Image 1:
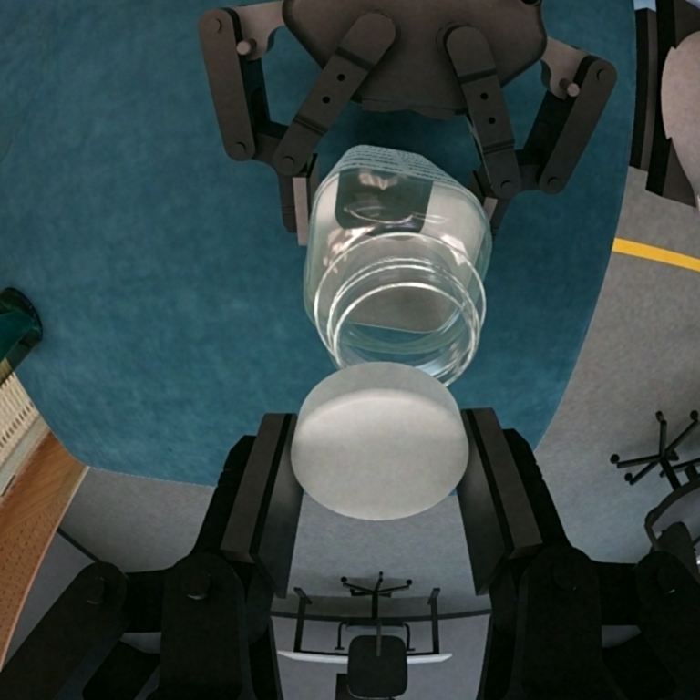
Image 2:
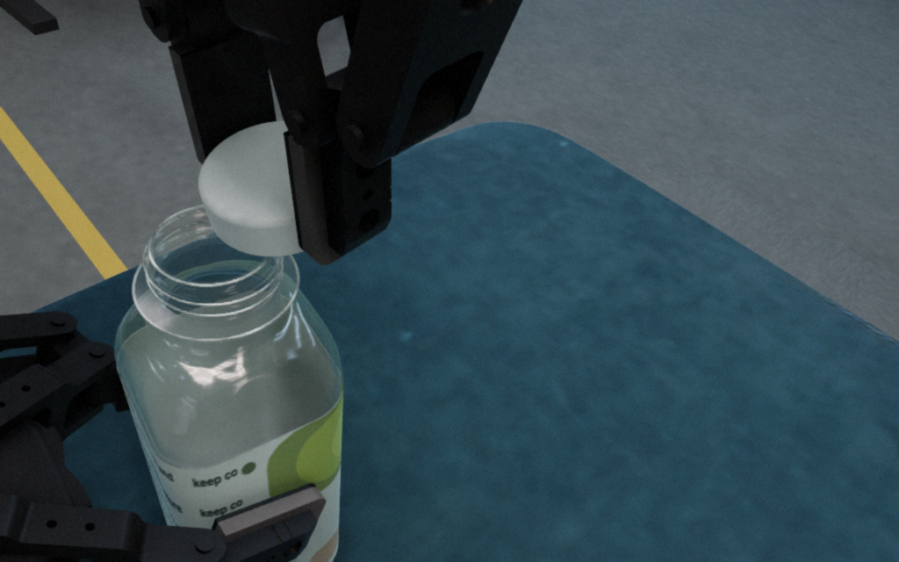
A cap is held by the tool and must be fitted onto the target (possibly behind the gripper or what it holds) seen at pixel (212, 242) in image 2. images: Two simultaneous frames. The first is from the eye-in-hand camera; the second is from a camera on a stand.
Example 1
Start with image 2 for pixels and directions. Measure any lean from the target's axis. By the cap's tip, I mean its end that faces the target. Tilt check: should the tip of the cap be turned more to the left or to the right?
left
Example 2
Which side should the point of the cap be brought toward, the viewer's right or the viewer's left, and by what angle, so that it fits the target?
The viewer's left, 9°
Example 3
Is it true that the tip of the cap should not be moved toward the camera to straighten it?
No
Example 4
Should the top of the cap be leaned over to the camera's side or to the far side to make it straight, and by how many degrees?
To the far side, 5 degrees.
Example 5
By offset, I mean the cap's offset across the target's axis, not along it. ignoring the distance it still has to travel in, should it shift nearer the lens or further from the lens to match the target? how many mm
nearer the lens, 4.4 mm
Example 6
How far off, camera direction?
4.4 mm too far from the camera.
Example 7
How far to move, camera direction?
4.4 mm toward the camera.
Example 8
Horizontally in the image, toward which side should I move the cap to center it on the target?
The left.
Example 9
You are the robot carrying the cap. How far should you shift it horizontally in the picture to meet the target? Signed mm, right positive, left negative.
-19.1 mm
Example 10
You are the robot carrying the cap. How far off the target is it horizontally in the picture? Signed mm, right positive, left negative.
+19.1 mm
